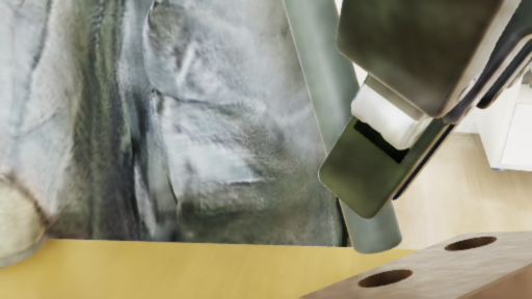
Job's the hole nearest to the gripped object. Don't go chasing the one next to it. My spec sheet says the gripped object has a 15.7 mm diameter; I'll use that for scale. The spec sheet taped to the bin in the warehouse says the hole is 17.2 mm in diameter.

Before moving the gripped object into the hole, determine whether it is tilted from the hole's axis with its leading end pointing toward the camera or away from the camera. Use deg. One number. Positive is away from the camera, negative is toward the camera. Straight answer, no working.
5
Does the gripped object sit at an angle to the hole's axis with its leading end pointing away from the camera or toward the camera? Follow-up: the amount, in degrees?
away, 5 degrees
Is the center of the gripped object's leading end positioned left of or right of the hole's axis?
right
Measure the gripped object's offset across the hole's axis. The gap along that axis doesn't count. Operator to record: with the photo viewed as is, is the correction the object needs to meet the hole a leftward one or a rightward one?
Leftward
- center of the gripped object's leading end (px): (378, 247)
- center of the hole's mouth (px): (384, 278)
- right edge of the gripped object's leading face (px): (404, 241)
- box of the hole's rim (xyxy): [357, 269, 412, 287]
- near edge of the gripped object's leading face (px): (381, 254)
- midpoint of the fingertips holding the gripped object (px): (358, 188)
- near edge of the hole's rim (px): (386, 285)
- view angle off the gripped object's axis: 75 degrees
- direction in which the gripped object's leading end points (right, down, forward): [0.27, 0.96, -0.02]
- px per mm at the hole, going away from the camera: 0.8
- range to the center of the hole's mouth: 14.5 cm
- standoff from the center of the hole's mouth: 9.2 mm
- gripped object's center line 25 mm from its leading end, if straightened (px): (356, 171)
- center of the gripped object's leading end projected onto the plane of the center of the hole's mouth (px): (387, 276)
